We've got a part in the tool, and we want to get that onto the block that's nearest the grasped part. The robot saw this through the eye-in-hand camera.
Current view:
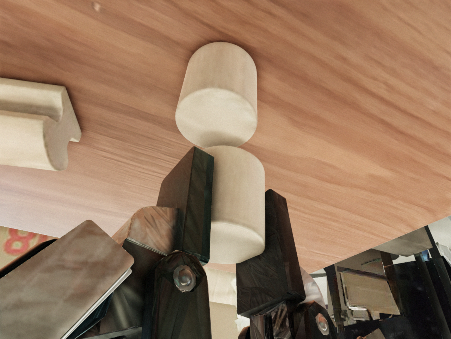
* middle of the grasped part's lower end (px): (226, 171)
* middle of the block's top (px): (216, 123)
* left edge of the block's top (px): (174, 120)
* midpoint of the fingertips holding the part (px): (225, 187)
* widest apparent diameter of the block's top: 83 px
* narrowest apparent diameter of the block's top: 61 px
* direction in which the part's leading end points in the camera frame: [0.08, -0.75, 0.65]

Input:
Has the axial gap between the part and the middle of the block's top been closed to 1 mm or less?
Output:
no
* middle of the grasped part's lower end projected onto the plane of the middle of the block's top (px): (227, 155)

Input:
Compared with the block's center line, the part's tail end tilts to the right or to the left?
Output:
left

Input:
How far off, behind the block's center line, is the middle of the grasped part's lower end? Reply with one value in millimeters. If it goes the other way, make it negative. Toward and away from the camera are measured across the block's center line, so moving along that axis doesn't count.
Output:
16

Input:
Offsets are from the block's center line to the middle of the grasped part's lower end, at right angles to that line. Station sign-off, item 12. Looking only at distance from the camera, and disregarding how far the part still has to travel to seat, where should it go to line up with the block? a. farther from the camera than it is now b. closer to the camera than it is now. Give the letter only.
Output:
b

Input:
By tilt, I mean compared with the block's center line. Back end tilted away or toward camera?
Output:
toward

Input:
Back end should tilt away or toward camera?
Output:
away

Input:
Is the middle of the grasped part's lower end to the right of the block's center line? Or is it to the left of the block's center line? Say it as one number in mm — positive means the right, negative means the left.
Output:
5

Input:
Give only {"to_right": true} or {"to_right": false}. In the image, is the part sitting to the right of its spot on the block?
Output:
{"to_right": true}
